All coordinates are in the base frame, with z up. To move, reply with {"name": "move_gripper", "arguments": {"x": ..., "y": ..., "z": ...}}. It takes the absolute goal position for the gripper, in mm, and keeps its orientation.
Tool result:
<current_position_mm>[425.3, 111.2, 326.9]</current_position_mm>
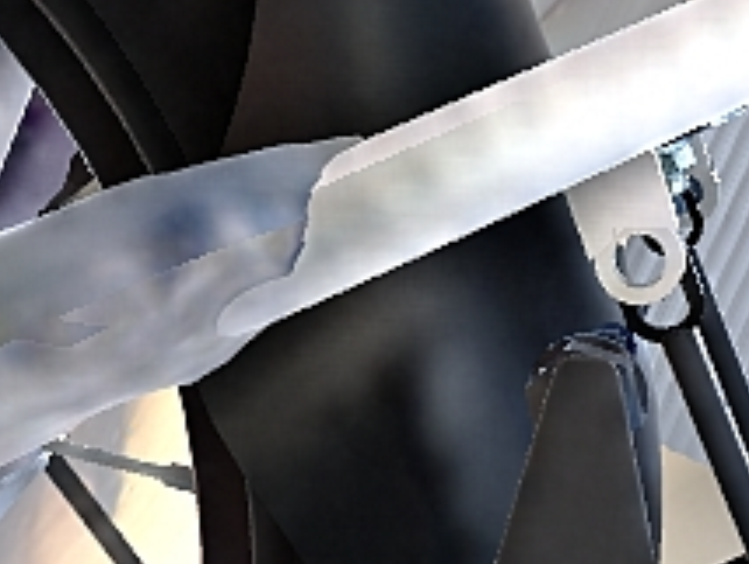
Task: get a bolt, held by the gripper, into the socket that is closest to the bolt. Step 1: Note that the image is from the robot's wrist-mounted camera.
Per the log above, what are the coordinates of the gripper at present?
[425.3, 111.2, 326.9]
